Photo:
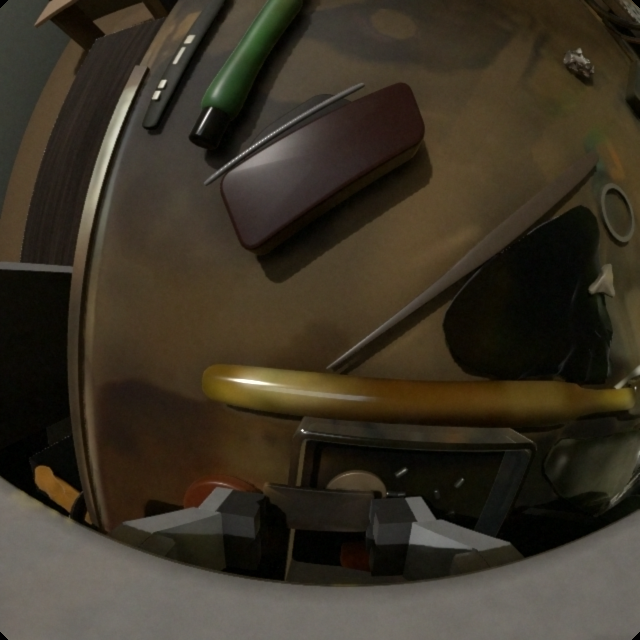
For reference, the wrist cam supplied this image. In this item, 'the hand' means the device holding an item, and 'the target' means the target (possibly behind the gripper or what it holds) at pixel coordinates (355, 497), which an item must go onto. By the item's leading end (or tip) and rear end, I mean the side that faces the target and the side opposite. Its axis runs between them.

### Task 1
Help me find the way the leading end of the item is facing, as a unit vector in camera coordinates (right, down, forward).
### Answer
[0.03, -0.07, 1.00]

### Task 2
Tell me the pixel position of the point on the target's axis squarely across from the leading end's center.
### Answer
x=357, y=516

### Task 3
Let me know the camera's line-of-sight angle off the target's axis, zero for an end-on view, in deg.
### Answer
38

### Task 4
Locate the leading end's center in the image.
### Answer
x=318, y=507

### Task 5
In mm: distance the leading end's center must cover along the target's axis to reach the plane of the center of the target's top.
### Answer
9.6 mm

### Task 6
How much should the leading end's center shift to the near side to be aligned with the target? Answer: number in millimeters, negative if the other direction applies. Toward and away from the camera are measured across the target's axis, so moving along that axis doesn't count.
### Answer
-3.8

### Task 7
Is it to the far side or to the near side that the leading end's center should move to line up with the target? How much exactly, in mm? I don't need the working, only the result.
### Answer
3.8 mm to the far side

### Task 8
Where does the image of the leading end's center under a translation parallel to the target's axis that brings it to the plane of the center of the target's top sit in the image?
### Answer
x=320, y=488
